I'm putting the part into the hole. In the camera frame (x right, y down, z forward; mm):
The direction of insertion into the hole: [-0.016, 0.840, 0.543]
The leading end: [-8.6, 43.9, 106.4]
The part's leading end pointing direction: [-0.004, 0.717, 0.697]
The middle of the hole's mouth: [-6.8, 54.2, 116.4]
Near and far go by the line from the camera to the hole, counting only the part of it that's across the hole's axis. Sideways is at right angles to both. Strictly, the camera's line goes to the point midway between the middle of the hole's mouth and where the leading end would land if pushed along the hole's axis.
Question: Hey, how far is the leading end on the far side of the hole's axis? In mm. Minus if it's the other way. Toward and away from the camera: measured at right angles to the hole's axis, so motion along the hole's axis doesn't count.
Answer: -3

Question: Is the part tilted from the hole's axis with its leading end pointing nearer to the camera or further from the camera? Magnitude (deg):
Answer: further, 11 degrees

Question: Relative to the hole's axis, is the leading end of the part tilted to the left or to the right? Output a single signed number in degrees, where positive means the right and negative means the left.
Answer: +2

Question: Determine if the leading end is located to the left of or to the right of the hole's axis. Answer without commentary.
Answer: left
